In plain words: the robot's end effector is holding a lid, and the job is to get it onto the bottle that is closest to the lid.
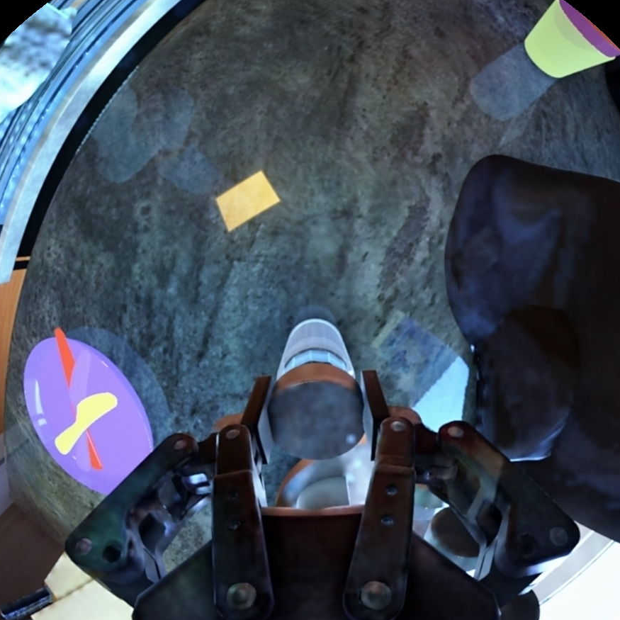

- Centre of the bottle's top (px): [316, 393]
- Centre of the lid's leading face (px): [316, 404]
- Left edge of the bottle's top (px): [279, 393]
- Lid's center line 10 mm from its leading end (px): [316, 417]
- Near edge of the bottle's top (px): [315, 357]
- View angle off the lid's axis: 35°
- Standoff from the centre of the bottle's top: 11.9 mm
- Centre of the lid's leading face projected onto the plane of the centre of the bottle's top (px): [316, 393]
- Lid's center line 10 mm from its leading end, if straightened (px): [317, 414]
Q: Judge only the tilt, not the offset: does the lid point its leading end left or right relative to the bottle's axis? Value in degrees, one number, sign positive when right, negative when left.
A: 1
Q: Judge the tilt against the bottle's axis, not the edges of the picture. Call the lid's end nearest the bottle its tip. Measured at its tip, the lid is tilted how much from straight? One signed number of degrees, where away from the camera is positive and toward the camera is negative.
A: -8°
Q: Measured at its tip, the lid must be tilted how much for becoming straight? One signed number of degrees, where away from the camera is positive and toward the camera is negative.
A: +8°
